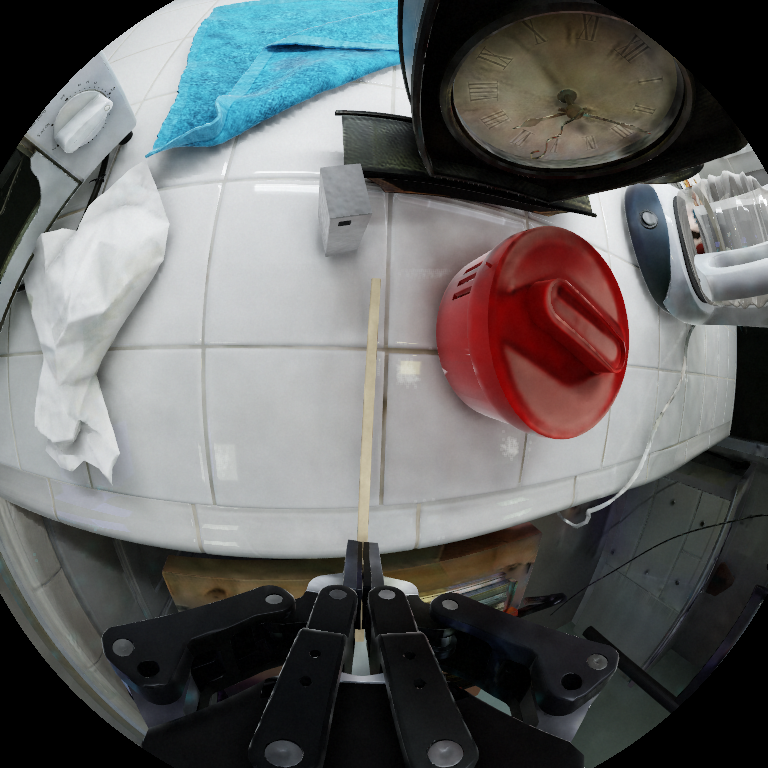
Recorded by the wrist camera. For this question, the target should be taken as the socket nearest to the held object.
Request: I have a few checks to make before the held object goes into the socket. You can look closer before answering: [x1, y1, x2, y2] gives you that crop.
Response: [280, 210, 470, 400]
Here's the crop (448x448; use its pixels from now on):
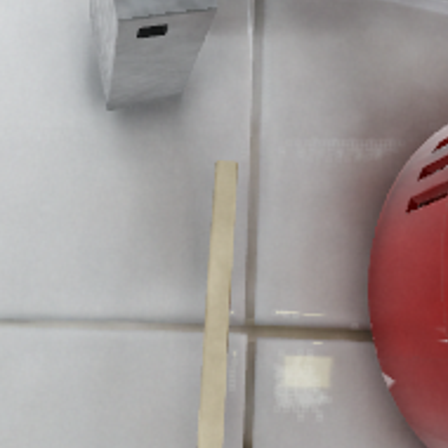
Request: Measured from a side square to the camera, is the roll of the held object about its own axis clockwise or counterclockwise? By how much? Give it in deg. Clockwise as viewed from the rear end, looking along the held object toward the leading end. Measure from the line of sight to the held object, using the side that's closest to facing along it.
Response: Can't tell exactly from this view: somewhere between 35 degrees clockwise and 14 degrees counterclockwise. A closer look or another angle would help.
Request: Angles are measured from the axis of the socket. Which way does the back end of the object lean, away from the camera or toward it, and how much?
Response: Toward the camera, 14 degrees.
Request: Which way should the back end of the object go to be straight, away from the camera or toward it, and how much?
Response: Away from the camera, 14 degrees.
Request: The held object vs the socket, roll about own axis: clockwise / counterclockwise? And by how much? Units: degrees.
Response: Unclear from this view: somewhere between 21 degrees clockwise and 28 degrees counterclockwise. I'd look again from closer, or from another side.
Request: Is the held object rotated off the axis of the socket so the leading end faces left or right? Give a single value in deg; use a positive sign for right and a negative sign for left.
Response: 14
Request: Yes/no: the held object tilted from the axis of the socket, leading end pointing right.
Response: Yes
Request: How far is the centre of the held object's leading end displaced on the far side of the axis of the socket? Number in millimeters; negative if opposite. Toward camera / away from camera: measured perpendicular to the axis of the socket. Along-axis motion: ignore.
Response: 6.9
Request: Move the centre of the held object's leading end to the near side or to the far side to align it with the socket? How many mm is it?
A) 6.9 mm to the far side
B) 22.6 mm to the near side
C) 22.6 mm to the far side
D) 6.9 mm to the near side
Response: D
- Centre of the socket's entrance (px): (152, 31)
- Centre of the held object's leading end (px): (226, 165)
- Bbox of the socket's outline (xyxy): [136, 23, 169, 39]
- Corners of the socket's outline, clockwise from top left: (138, 27), (169, 23), (166, 34), (136, 39)
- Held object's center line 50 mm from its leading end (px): (211, 419)
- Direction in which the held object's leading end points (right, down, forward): [0.05, -0.99, 0.11]
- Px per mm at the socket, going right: 5.2
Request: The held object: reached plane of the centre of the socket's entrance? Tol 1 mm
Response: No
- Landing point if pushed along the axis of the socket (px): (198, 35)
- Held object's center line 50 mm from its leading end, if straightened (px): (278, 412)
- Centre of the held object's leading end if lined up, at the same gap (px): (180, 167)
